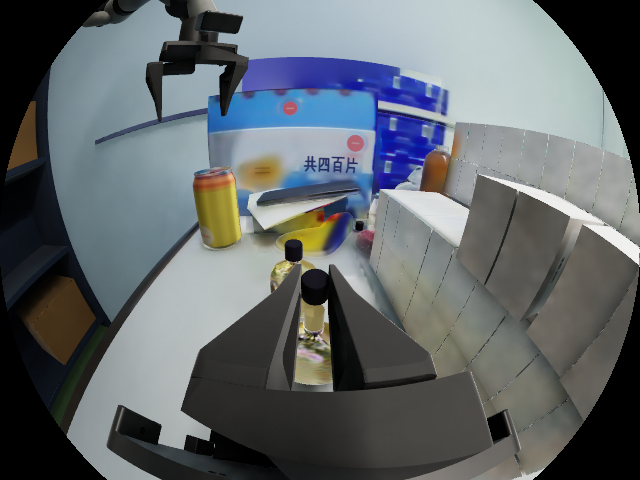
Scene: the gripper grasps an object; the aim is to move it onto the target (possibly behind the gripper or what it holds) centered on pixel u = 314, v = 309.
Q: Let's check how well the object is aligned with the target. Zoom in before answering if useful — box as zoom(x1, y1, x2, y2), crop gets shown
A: zoom(270, 230, 370, 330)
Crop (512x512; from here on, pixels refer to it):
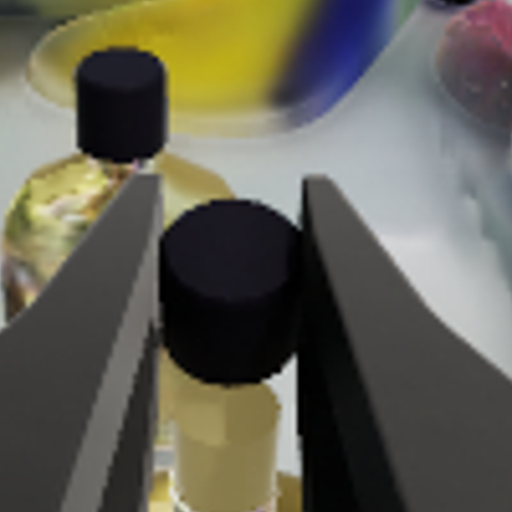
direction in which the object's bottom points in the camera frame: [-0.03, 0.77, 0.64]
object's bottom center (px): [230, 331]
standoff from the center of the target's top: 0.53 cm
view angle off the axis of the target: 45 deg
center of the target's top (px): [226, 407]
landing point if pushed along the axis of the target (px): [230, 367]
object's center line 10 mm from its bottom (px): [232, 272]
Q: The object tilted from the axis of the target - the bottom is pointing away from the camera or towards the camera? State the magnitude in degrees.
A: away, 12 deg
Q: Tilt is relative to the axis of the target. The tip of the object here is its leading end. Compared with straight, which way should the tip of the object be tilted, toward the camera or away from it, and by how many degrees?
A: Toward the camera, 12°
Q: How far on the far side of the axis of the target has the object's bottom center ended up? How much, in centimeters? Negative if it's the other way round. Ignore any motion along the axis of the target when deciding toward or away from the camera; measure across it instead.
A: 0.62
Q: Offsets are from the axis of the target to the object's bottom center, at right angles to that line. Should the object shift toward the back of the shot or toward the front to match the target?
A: Toward the front
